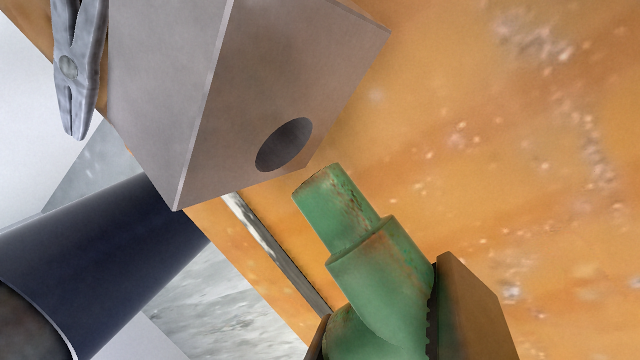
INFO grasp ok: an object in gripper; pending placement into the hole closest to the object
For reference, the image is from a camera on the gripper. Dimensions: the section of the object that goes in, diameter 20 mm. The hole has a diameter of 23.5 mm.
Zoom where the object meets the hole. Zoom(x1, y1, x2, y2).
zoom(140, 0, 500, 360)
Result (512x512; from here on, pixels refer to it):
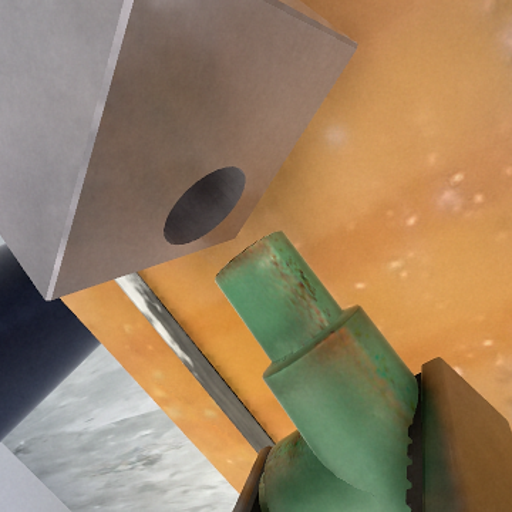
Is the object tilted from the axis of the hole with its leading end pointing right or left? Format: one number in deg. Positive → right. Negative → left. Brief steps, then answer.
Leading end at (248, 255)
50 mm back along its center line: (384, 439)
If it were straight, that would be at (411, 429)
The difference has a component of 27.0 px left
At about 4.81 px/mm, that's 27.0 / 4.81 = 5.6 mm
Its rear end leans asin(5.6 / 50) = 6° that way, so its leading end points right
Answer: +6
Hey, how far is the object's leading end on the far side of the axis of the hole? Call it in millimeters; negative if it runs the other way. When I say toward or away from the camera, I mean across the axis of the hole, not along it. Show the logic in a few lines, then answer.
Leading end at (248, 255), hole at (206, 208)
Gap along the axis ≈ 13.2 mm
Pushed straight in, it lands at (213, 217)
Its miss has a component of 11.9 px to the far side
Scale that way ≈ 1.81 px/mm
Offset = 11.9 / 1.81 = 6.6 mm
Answer: +6.6
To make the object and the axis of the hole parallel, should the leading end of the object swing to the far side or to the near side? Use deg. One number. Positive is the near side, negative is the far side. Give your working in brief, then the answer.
If it were straight, the object would be seen about 73° from end-on
It's seen about 80° from end-on
Its rear end leans 80 - 73 = 7° to the far side, so its leading end points to the near side
Answer: -7
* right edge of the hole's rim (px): (244, 173)
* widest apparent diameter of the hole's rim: 103 px
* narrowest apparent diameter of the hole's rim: 46 px
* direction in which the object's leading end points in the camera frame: [-0.59, -0.79, 0.16]
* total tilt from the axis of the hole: 9°
